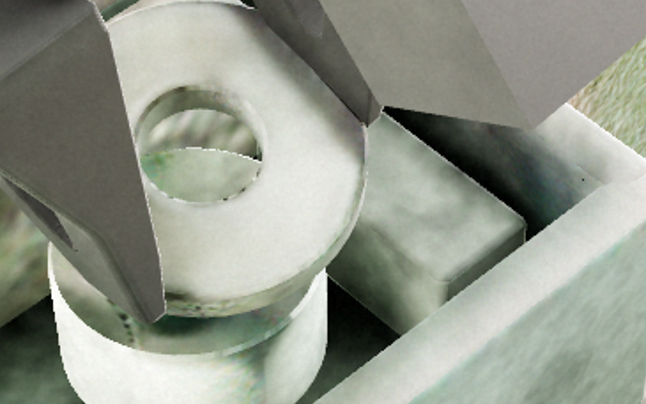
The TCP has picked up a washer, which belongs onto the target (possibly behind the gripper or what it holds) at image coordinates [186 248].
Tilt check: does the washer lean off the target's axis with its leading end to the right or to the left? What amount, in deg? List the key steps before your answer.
Leading end at (201, 166)
10 mm back along its center line: (201, 133)
If it were straight, that would be at (197, 116)
The difference has a component of 2.9 px to the right
At about 7.37 px/mm, that's 2.9 / 7.37 = 0.4 mm
Its tail end leans asin(0.4 / 10) = 2° that way, so its leading end points to the left
Final answer: 2° left

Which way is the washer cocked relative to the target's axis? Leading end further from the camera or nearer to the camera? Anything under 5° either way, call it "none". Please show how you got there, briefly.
Leading end at (201, 166)
10 mm back along its center line: (201, 133)
If it were straight, that would be at (197, 116)
The difference has a component of 15.0 px nearer to the camera
At about 5.34 px/mm, that's 15.0 / 5.34 = 2.8 mm
Its tail end leans asin(2.8 / 10) = 16° that way, so its leading end points further from the camera
Final answer: further

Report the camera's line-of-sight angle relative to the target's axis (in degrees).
41

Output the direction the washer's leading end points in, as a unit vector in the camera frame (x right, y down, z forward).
[-0.05, 0.43, 0.90]

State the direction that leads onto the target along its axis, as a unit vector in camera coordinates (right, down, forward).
[0.02, 0.66, 0.75]

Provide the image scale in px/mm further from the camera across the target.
5.3

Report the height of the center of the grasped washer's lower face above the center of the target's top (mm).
16.4

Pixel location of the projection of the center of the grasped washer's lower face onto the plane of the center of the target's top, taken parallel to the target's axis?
(206, 243)
